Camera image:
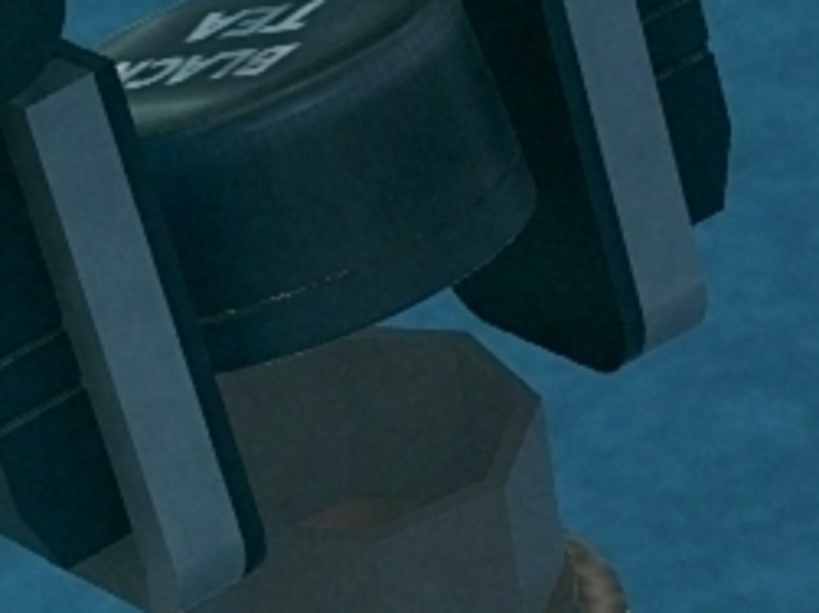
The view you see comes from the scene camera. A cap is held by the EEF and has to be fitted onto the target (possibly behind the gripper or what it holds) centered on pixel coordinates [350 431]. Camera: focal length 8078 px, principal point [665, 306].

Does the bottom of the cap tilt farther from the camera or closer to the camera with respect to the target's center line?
Closer
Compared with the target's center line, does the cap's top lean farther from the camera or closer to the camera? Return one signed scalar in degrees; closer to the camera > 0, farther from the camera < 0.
-17
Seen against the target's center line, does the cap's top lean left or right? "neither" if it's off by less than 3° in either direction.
Left
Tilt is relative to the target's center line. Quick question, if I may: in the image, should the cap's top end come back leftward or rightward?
It should come back 11° rightward.
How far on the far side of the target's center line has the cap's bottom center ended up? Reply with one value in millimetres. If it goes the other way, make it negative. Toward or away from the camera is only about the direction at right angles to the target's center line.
-0.2
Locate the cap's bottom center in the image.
[314, 275]
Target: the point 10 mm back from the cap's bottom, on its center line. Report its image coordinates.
[260, 132]
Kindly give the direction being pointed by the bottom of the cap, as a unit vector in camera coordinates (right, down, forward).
[0.33, 0.89, 0.31]
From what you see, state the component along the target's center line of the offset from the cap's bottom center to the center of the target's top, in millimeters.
12.5
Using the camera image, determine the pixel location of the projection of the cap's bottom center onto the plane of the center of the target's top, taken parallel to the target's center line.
[341, 434]
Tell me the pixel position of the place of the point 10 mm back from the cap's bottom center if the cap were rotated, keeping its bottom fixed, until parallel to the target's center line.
[293, 144]
